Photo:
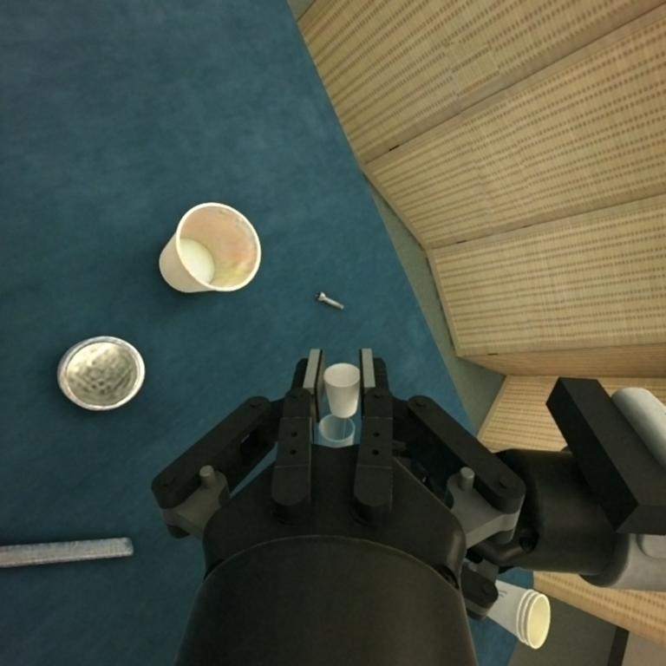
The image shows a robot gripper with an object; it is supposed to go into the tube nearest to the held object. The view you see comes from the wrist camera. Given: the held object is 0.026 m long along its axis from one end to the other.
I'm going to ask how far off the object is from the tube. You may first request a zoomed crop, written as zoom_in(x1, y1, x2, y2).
zoom_in(290, 340, 410, 460)
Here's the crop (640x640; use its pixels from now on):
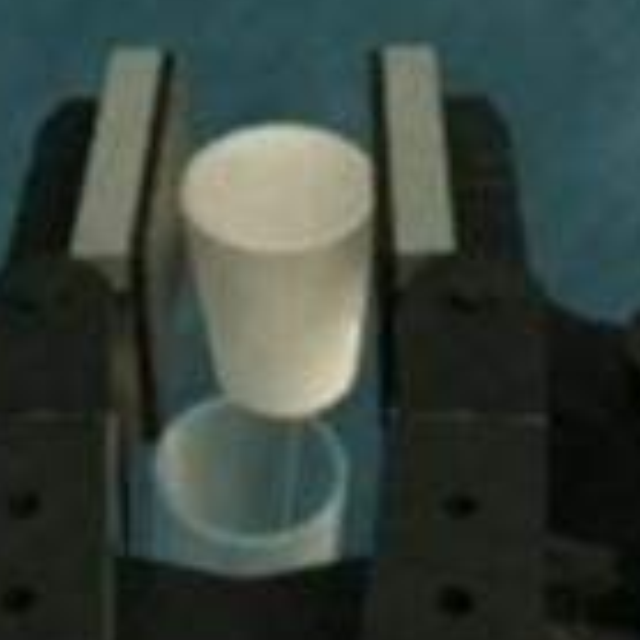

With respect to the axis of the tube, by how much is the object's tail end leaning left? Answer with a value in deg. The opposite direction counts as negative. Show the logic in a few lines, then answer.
Leading end at (285, 370)
20 mm back along its center line: (280, 229)
If it were straight, that would be at (297, 236)
The difference has a component of 17.6 px left
At about 9.49 px/mm, that's 17.6 / 9.49 = 1.9 mm
Its tail end leans asin(1.9 / 20) = 5° that way, so its leading end points right
=> +5

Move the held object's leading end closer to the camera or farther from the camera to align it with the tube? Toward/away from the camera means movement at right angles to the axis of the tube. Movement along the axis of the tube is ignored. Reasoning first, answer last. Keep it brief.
Leading end at (285, 370), tube at (250, 463)
Gap along the axis ≈ 5.8 mm
Pushed straight in, it lands at (282, 407)
Its miss has a component of 59.2 px farther from the camera
Scale that way ≈ 6.89 px/mm
Offset = 59.2 / 6.89 = 8.6 mm
=> Closer

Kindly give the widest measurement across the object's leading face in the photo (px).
138 px

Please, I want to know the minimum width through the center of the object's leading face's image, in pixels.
97 px

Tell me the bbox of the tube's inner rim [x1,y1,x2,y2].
[165, 399, 335, 531]

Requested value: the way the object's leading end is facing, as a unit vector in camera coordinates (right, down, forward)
[0.04, 0.84, 0.54]

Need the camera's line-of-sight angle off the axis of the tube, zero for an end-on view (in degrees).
42°
